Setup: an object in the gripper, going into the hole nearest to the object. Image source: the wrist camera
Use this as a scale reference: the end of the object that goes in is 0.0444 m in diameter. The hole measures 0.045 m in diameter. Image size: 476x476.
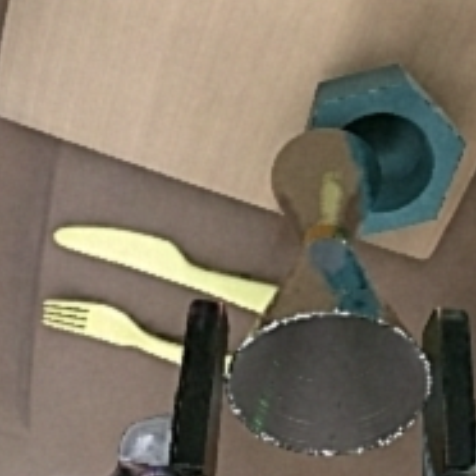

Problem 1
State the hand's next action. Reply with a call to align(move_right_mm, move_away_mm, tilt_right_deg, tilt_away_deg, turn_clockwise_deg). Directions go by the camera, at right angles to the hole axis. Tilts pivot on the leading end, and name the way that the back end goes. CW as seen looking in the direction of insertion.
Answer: align(22.7, 0.3, 0, 0, 0)
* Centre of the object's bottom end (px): (326, 180)
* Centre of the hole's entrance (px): (380, 164)
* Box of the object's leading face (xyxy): [270, 127, 381, 228]
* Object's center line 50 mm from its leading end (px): (327, 245)
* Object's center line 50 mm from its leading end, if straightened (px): (327, 245)
